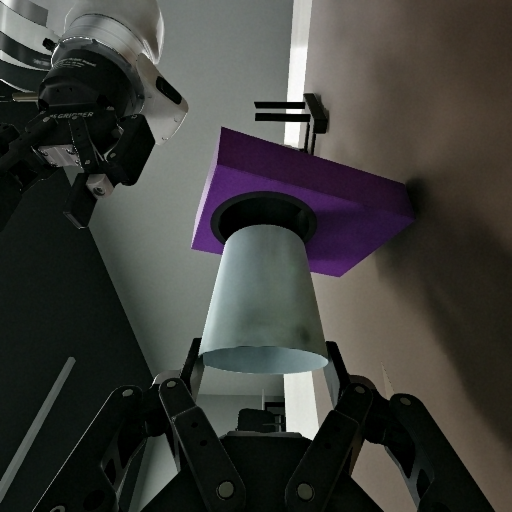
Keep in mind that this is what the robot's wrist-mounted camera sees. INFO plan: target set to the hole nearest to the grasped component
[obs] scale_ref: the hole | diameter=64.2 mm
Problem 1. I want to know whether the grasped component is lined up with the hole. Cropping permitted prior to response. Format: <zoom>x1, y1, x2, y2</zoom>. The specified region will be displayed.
<zoom>120, 200, 370, 450</zoom>
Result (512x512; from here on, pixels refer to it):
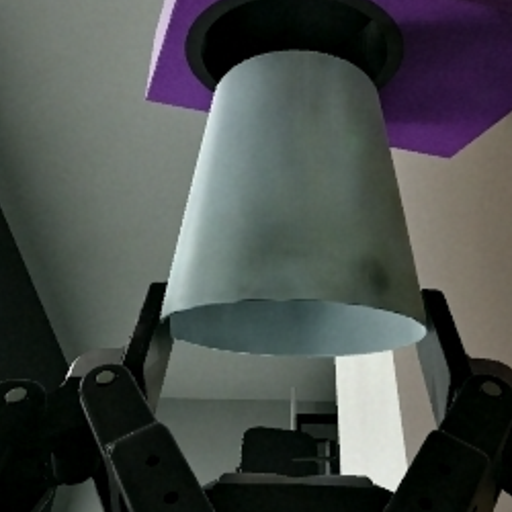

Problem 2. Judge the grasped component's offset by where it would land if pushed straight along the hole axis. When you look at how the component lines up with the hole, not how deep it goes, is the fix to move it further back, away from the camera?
No

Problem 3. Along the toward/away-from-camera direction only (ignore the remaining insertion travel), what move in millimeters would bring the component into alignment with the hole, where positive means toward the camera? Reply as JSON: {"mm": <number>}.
{"mm": 11.3}

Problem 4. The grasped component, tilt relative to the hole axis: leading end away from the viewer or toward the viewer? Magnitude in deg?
0°
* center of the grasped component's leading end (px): (296, 92)
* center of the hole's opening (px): (293, 58)
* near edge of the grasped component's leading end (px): (296, 46)
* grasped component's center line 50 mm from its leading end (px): (294, 224)
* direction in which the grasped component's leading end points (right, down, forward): [0.03, -0.85, 0.52]
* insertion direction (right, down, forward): [0.02, -0.85, 0.52]
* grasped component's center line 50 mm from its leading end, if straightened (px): (296, 225)
